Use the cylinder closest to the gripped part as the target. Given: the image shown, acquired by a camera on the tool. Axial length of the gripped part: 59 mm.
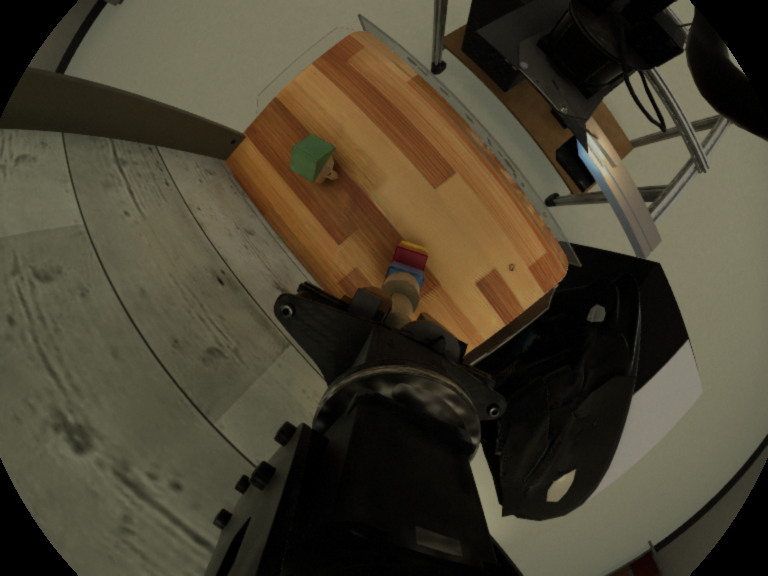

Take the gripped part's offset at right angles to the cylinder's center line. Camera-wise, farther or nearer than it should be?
Farther

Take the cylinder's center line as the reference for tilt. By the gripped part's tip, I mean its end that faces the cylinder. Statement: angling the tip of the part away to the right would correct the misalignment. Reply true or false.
true

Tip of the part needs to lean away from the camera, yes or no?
No

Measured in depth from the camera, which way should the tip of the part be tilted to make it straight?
Toward the camera
